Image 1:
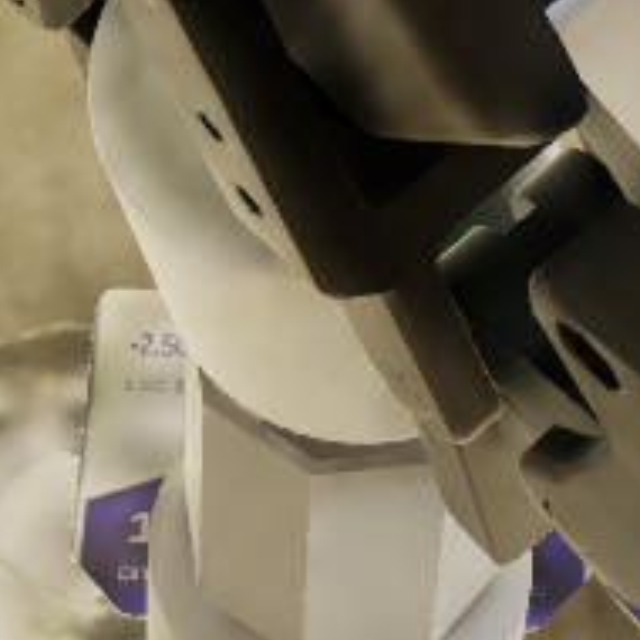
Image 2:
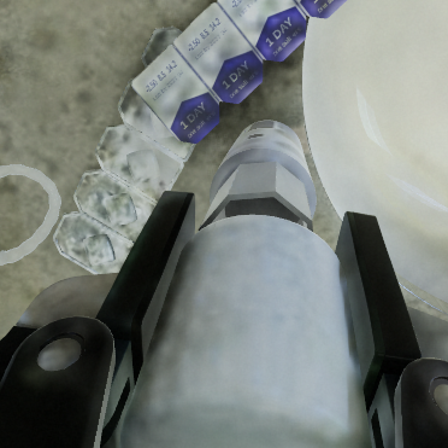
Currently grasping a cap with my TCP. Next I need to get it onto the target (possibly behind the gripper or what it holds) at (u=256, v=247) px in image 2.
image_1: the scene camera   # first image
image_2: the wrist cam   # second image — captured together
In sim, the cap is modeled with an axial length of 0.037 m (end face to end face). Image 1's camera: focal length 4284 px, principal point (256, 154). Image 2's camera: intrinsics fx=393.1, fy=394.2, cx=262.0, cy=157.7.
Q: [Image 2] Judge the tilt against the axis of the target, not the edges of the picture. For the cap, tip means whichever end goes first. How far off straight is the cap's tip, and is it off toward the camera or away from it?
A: 15°, toward the camera

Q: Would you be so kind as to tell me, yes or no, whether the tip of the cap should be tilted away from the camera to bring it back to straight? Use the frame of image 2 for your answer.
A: Yes

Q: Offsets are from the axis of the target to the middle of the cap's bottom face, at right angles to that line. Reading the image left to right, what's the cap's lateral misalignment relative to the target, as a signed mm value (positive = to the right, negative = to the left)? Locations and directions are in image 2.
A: +1.6 mm

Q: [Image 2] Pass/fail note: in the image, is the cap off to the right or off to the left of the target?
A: Off to the right
